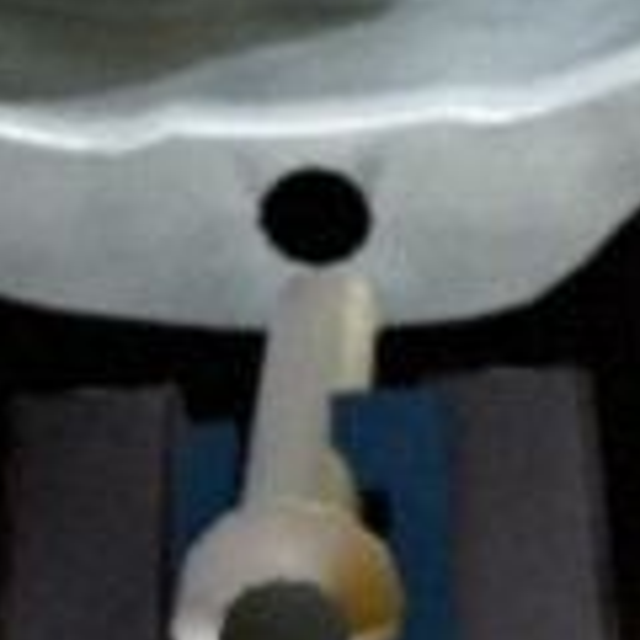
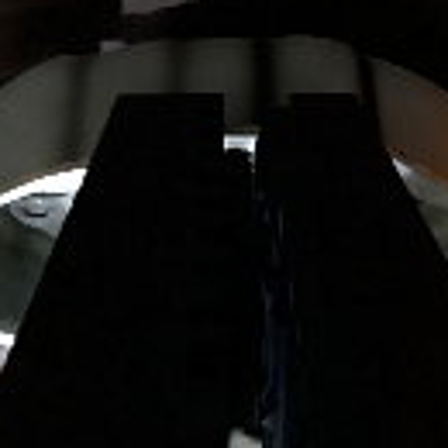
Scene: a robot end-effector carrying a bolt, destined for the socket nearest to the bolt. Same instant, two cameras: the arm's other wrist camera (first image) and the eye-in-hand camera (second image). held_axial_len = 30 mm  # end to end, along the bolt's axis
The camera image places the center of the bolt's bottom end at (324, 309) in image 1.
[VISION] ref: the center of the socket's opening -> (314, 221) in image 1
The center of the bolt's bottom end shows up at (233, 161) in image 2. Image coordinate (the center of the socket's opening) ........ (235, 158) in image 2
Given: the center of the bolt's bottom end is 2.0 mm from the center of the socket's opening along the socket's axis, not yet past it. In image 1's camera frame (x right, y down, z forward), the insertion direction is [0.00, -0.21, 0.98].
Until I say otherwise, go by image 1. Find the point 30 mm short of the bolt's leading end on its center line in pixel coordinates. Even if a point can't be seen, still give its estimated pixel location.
(284, 636)
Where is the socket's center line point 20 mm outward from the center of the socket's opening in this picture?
(284, 393)
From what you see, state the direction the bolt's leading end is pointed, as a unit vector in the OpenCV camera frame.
[-0.01, -0.23, 0.97]
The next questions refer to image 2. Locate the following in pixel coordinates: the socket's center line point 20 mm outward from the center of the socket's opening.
(238, 340)
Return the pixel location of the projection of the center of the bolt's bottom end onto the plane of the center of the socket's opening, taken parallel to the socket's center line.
(232, 144)
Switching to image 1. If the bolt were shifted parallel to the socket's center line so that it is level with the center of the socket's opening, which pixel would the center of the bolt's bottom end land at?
(327, 293)
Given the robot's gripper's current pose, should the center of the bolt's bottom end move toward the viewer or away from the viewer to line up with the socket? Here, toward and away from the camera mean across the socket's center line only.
toward
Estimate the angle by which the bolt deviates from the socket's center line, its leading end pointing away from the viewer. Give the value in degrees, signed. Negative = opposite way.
-1
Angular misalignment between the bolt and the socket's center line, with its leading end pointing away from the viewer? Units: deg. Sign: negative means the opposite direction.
-1
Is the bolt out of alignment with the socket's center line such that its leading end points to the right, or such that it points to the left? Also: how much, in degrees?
left, 1°
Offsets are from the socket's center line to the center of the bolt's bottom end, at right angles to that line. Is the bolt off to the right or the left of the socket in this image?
The right
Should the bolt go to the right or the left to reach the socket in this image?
The left
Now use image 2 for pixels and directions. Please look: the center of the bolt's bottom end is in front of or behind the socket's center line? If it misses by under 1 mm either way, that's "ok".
in front
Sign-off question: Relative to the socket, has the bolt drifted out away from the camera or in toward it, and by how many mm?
In toward the camera, 3 mm
